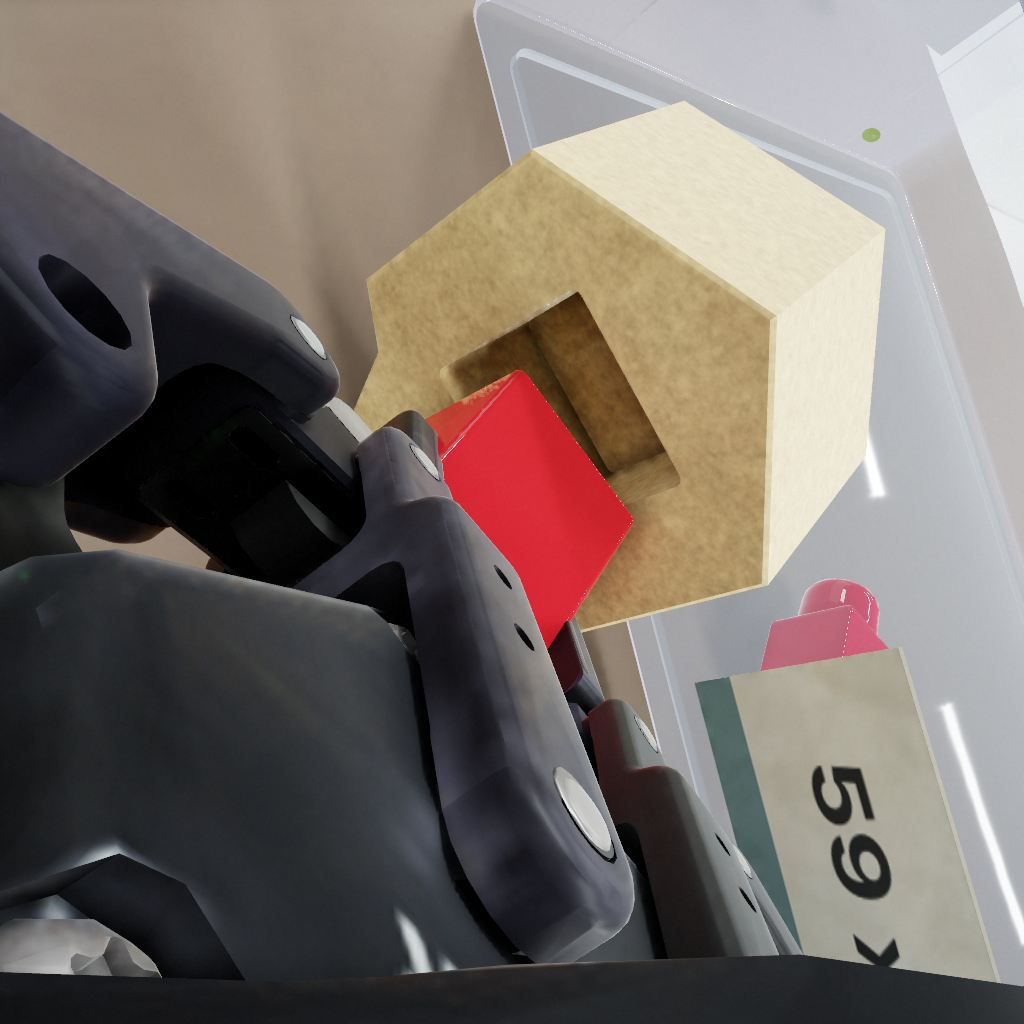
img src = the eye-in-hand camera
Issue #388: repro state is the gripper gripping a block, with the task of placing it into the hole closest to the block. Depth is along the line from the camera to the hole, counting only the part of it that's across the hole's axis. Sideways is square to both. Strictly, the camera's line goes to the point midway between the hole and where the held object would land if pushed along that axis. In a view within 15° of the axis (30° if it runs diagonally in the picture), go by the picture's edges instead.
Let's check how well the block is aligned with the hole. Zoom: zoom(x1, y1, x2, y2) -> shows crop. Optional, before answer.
zoom(210, 80, 810, 680)
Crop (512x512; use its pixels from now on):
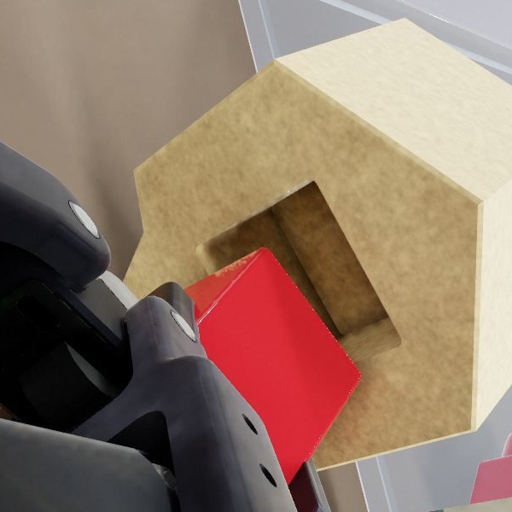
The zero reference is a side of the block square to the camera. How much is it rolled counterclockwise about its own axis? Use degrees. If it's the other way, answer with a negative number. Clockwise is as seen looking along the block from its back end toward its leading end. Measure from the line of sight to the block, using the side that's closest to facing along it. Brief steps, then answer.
Across its leading end, its midline runs from (212, 273) to (307, 395)
Square to the camera, that would run from (199, 285) to (323, 386)
So it's rolled about 20° clockwise
Answer: -20
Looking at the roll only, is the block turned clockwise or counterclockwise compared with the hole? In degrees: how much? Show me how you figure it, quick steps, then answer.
Across its leading end, its midline runs from (212, 273) to (307, 395)
Matched to the hole, that would run from (212, 273) to (307, 395)
So it's rolled about 0°
Answer: 0°
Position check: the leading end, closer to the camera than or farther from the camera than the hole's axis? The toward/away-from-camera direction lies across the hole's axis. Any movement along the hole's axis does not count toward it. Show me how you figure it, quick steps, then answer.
Leading end at (261, 336), hole at (292, 293)
Gap along the axis ≈ 7.7 mm
Pushed straight in, it lands at (282, 320)
Its miss has a component of 23.9 px farther from the camera
Scale that way ≈ 3.73 px/mm
Offset = 23.9 / 3.73 = 6.4 mm
Answer: farther
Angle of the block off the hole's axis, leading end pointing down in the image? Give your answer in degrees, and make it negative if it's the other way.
-11
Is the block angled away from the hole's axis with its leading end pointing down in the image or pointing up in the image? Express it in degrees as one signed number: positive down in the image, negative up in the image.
-11
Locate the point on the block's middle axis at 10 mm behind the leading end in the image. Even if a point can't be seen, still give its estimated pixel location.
(236, 366)
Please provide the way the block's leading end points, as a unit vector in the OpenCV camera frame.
[0.48, -0.61, 0.63]
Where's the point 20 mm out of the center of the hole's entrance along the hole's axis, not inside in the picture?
(234, 334)
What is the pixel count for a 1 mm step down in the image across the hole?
5.0
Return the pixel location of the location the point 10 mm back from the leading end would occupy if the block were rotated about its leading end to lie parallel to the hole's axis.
(232, 357)
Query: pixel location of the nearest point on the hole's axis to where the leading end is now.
(271, 308)
